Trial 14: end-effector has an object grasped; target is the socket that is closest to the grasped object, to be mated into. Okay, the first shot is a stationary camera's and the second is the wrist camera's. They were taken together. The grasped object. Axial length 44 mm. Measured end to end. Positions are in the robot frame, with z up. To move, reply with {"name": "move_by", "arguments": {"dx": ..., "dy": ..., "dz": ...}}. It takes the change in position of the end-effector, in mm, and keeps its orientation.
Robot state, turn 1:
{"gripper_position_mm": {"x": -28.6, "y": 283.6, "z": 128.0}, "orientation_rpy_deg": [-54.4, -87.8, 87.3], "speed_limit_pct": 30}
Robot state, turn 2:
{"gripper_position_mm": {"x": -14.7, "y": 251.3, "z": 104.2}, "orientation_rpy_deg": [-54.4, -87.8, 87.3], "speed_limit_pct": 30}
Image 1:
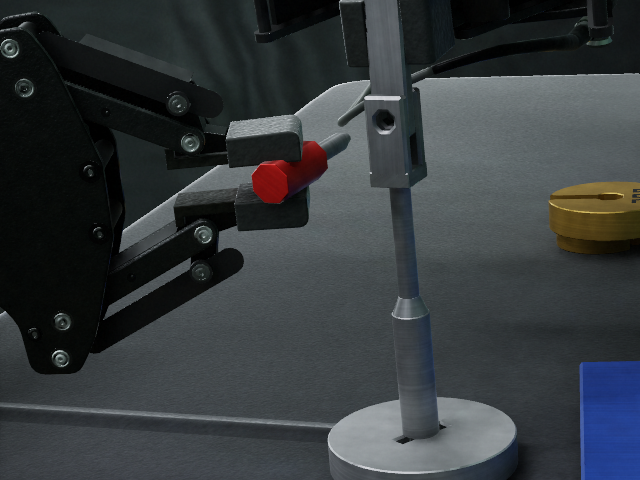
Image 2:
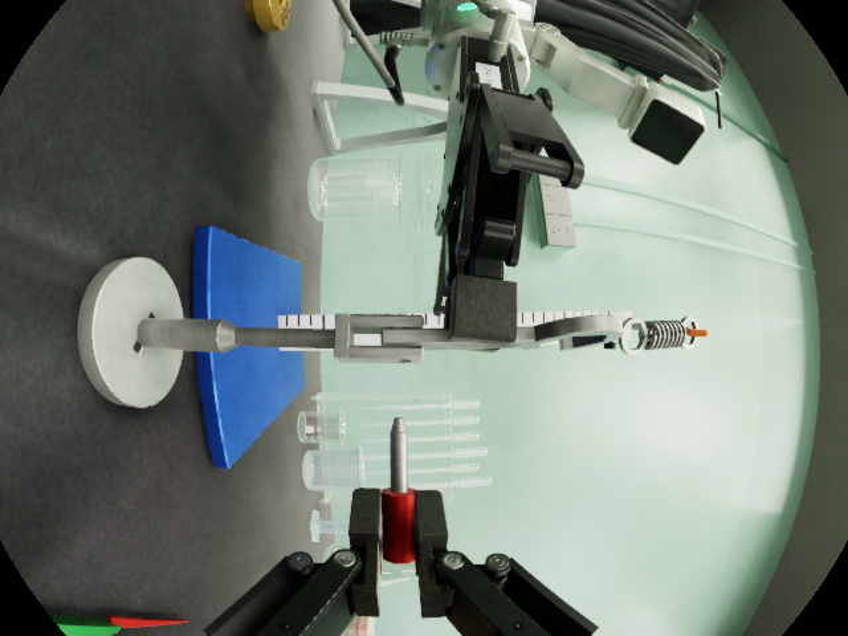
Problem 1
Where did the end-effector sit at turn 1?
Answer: {"x": -28.6, "y": 283.6, "z": 128.0}

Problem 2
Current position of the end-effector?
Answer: {"x": -14.7, "y": 251.3, "z": 104.2}

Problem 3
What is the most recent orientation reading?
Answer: [-54.4, -87.8, 87.3]
